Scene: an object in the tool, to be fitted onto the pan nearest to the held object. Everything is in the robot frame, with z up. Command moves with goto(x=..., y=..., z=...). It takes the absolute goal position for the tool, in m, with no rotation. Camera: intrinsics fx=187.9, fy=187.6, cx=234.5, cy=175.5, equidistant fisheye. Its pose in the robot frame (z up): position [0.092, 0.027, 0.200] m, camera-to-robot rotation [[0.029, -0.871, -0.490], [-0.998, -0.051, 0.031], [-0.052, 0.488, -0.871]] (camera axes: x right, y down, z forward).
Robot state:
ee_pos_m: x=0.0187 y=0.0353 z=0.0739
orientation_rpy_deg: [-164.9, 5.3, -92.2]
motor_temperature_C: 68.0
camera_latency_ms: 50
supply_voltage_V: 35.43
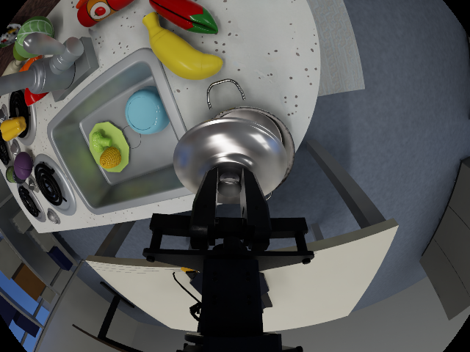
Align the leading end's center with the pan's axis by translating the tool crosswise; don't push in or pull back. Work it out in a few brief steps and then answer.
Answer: Now at x=0.0187 y=0.0353 z=0.0739
Move by x=0.0002 y=-0.0126 z=0.0000
x: 0.0187 + 0.0002 = 0.0189
y: 0.0353 - 0.0126 = 0.0227
z: 0.0739 + 0.0000 = 0.0739
Answer: goto(x=0.0189, y=0.0227, z=0.0739)
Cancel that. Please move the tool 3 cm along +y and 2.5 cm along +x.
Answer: goto(x=0.0437, y=0.0653, z=0.0739)
